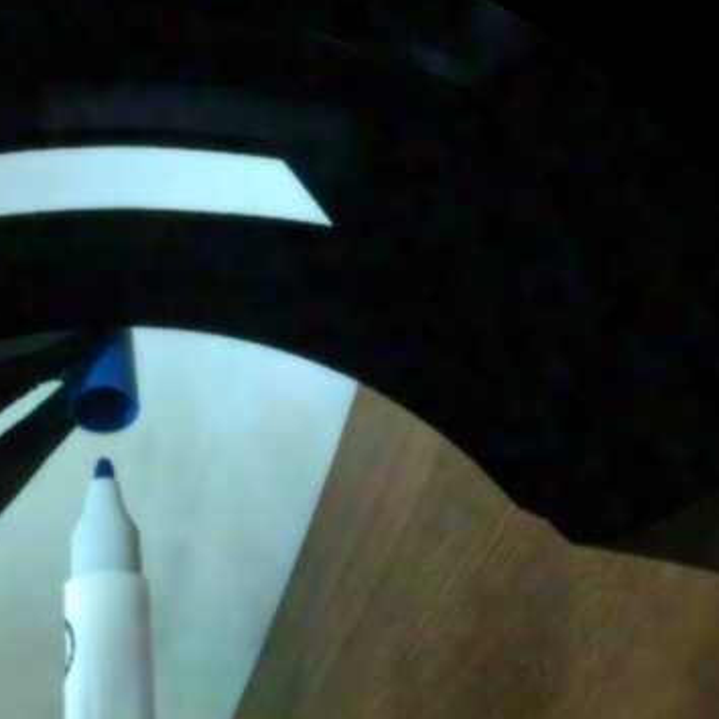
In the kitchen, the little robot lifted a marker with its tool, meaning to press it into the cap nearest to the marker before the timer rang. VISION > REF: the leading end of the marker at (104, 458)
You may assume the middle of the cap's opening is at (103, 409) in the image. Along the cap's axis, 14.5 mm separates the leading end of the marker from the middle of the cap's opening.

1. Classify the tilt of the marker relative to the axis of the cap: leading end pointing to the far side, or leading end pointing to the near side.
near side

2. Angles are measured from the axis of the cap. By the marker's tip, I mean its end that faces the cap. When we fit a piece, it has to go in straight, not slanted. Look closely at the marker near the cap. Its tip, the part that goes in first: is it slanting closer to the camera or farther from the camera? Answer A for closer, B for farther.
A

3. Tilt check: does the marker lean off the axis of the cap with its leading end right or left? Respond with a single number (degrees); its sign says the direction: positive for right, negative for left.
-1

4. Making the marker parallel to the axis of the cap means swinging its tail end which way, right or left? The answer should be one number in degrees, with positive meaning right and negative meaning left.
-1

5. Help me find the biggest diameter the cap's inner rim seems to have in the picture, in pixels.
63 px

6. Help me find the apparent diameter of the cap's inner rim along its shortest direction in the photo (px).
45 px

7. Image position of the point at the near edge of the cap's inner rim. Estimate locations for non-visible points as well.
(103, 386)

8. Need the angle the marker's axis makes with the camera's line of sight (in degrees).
56 deg

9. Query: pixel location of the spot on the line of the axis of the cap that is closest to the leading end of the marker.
(103, 456)

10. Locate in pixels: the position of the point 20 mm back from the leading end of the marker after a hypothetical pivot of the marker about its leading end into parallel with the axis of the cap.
(104, 538)

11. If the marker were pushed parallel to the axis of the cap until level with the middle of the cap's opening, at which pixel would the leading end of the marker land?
(104, 411)
